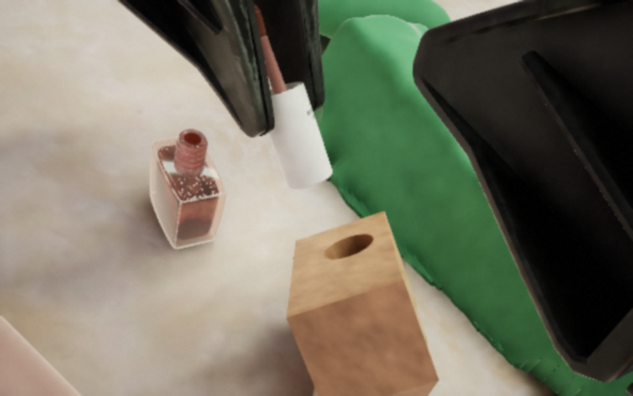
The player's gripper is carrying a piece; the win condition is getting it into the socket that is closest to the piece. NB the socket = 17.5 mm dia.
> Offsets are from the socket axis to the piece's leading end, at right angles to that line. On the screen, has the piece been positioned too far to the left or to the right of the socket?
It has been positioned too far to the left.

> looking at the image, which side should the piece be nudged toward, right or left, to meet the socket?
right

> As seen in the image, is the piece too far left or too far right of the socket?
Too far left

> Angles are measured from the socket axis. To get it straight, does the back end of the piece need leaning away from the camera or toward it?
Away from the camera

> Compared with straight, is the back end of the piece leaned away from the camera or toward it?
Toward the camera

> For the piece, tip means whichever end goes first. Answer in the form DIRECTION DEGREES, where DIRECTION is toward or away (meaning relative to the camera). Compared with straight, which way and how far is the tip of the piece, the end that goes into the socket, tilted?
away 3

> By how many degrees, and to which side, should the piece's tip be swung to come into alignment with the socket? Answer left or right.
2 degrees, right

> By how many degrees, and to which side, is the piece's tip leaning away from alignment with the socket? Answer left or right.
2 degrees, left

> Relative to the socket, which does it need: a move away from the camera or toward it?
toward
